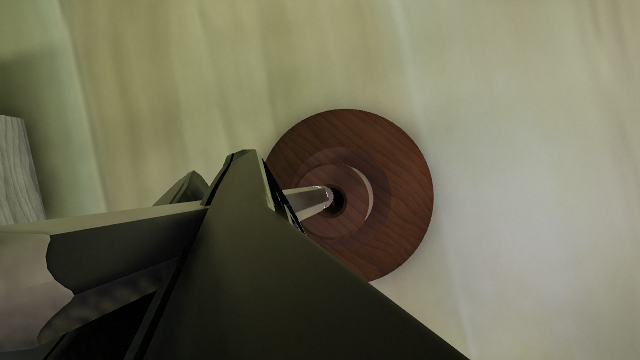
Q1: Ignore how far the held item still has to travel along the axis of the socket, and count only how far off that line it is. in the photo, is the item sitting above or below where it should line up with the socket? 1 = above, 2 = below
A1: 1
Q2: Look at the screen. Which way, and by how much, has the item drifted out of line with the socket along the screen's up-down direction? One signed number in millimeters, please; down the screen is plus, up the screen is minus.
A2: -1.5 mm
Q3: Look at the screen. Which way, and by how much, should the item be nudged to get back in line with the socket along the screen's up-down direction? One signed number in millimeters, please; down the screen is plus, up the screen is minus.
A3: +1.5 mm
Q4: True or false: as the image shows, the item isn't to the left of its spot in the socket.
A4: False
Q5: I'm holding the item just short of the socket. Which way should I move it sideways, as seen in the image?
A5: Right.
